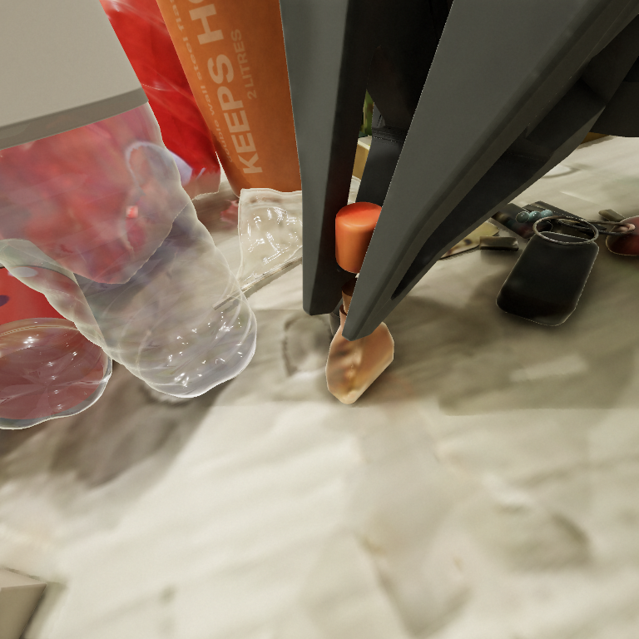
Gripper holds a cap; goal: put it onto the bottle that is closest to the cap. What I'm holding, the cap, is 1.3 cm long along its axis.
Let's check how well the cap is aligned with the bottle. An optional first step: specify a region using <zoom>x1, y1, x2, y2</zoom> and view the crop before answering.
<zoom>290, 180, 450, 340</zoom>
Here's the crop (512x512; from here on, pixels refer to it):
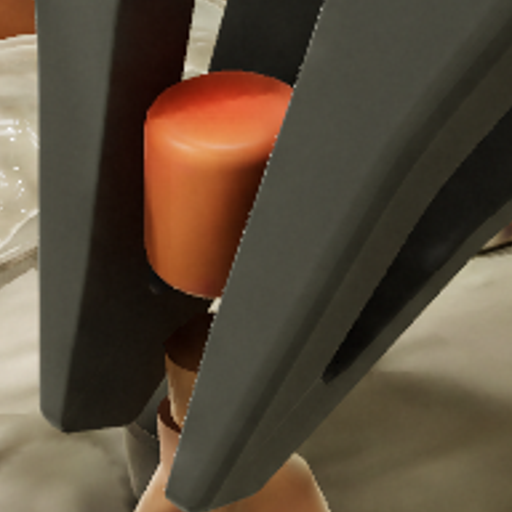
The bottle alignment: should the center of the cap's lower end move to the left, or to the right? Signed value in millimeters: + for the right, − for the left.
-1.3
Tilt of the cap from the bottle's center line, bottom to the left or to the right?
Left
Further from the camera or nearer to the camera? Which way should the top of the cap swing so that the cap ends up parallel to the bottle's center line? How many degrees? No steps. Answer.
Further, 4°
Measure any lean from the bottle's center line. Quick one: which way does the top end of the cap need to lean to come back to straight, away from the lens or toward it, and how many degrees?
Away from the lens, 4°
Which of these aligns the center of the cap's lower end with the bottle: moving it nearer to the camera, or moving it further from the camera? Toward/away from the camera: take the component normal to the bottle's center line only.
Further
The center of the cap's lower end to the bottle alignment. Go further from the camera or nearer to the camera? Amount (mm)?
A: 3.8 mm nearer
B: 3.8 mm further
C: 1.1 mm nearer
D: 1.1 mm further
B
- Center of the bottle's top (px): (210, 341)
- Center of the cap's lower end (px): (220, 254)
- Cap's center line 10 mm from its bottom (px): (225, 148)
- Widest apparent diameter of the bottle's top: 95 px
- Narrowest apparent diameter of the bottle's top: 62 px
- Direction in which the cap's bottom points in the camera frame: [0.08, 0.61, 0.79]
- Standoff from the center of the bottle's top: 13.0 mm
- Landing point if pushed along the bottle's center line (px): (225, 366)
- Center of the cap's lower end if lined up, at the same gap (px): (204, 230)
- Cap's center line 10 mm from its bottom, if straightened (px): (216, 144)
